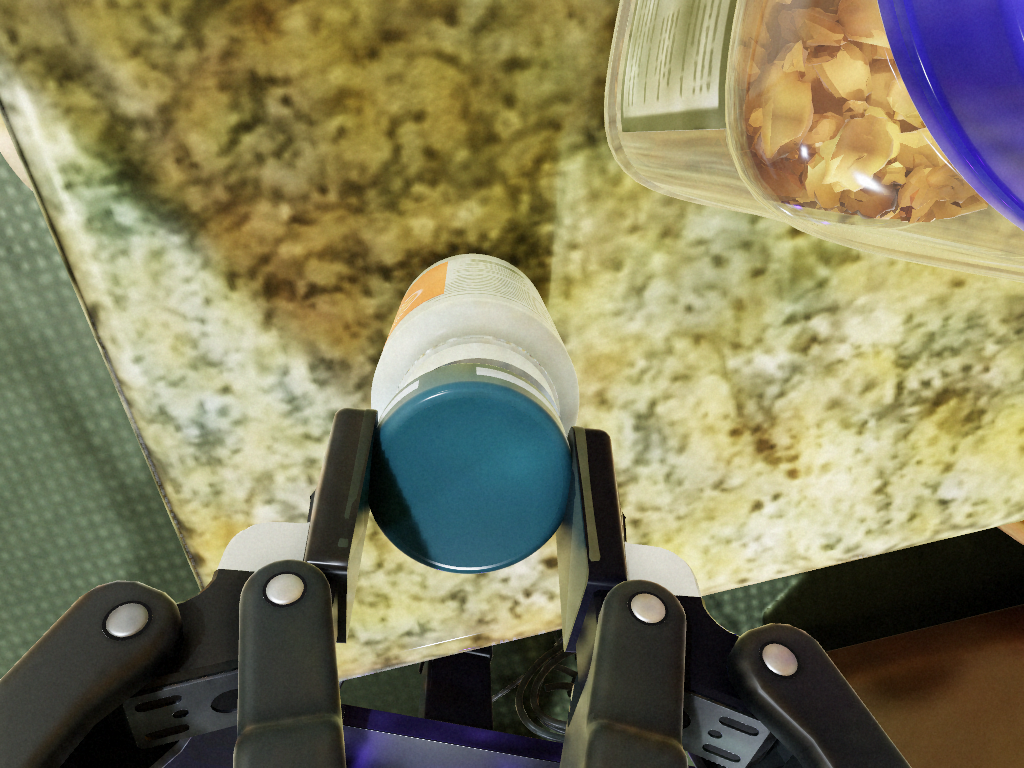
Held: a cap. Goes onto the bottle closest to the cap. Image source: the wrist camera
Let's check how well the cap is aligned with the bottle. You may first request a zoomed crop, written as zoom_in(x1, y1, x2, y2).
zoom_in(250, 270, 610, 630)
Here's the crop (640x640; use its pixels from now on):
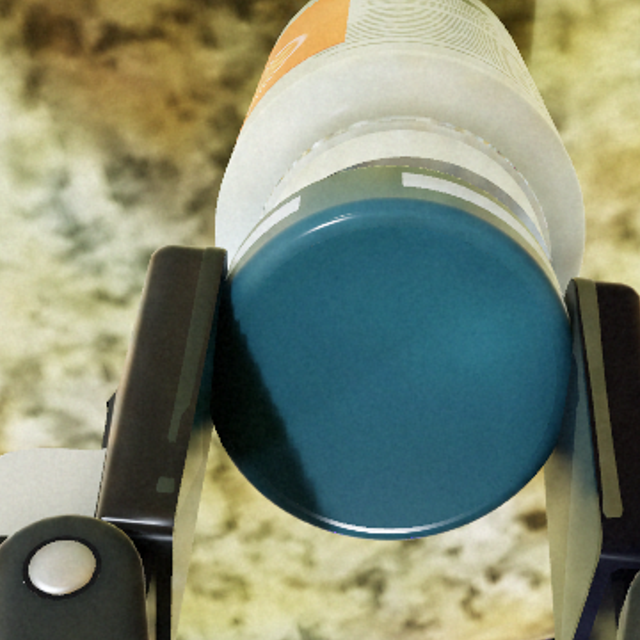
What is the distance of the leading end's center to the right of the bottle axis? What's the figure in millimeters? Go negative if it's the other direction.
-1.7
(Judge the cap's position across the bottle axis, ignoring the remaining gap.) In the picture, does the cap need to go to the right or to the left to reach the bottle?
It needs to go to the right.
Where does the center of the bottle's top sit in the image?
(404, 303)
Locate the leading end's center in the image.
(390, 329)
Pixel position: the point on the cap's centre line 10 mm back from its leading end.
(391, 366)
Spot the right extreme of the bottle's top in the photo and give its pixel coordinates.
(557, 297)
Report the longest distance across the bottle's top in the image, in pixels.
307 px
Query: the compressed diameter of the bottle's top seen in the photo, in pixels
282 px
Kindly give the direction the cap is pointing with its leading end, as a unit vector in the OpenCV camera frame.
[-0.06, -0.31, 0.95]
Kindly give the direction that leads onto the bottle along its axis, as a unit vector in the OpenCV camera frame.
[-0.06, -0.31, 0.95]
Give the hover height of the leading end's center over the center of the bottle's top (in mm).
8.7 mm
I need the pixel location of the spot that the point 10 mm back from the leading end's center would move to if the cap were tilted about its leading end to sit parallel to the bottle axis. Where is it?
(391, 366)
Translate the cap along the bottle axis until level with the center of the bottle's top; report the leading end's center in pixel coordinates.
(390, 300)
